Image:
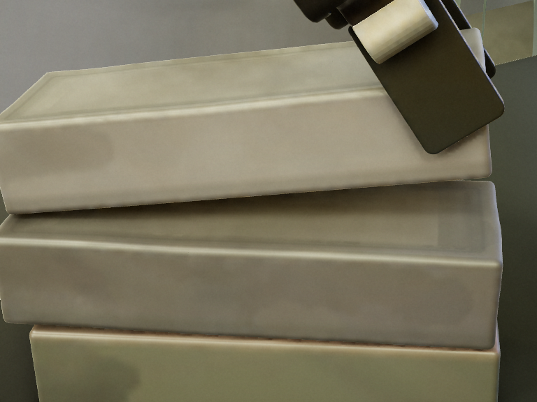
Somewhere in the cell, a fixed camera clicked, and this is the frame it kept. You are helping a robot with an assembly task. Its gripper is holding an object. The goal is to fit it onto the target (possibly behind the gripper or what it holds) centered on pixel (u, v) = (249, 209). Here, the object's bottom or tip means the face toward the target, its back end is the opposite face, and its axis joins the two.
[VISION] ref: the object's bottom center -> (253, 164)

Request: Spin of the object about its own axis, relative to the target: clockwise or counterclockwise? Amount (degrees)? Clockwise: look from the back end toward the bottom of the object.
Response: counterclockwise, 1°

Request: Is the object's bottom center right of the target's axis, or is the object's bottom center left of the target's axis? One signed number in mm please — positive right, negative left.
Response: 1.7

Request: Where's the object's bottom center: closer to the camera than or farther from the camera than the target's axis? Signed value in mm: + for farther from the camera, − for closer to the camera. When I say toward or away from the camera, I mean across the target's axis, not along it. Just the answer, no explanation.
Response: 12.8

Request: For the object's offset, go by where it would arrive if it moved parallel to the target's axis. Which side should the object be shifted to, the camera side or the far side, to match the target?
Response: The camera side, 12.8 mm.

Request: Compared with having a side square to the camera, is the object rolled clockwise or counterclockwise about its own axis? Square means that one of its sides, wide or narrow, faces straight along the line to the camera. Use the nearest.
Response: clockwise

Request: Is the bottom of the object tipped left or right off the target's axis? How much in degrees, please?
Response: right, 6°

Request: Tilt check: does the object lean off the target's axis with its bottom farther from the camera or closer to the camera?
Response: closer

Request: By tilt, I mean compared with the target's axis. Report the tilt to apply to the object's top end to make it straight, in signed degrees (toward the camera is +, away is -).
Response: +2°
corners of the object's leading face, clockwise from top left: (61, 151), (485, 113), (492, 179), (6, 218)
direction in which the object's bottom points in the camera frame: [0.15, 0.91, 0.39]
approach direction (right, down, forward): [0.04, 0.90, 0.43]
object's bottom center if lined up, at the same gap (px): (248, 183)
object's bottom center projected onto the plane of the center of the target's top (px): (254, 188)
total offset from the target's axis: 12.9 mm
